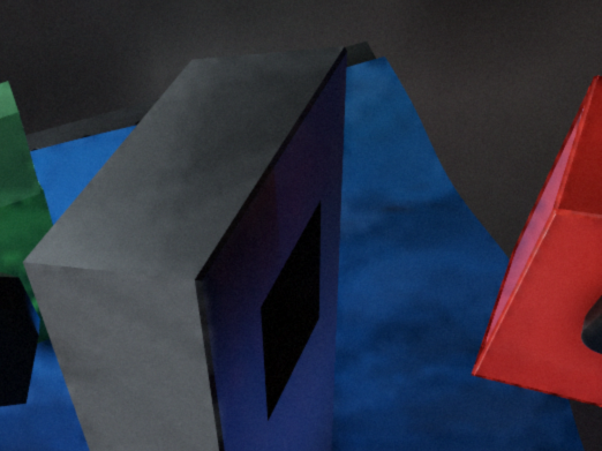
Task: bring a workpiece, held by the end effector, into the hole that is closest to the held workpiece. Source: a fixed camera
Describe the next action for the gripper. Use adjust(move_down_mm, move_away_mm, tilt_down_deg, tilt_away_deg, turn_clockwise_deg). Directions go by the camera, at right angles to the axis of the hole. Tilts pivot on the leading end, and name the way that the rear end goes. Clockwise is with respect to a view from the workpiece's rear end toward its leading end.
adjust(15.4, 15.7, -7, -5, 1)
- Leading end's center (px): [529, 232]
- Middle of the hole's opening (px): [293, 313]
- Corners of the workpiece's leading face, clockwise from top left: [594, 73], [552, 210], [470, 376], [513, 247]
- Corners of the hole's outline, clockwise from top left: [321, 199], [319, 318], [267, 422], [260, 307]
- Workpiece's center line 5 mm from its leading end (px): [573, 239]
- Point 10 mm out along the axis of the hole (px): [351, 320]
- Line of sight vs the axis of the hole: 75.7 degrees
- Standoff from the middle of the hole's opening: 32.5 mm
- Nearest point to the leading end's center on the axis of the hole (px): [501, 338]
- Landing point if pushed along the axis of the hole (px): [286, 220]
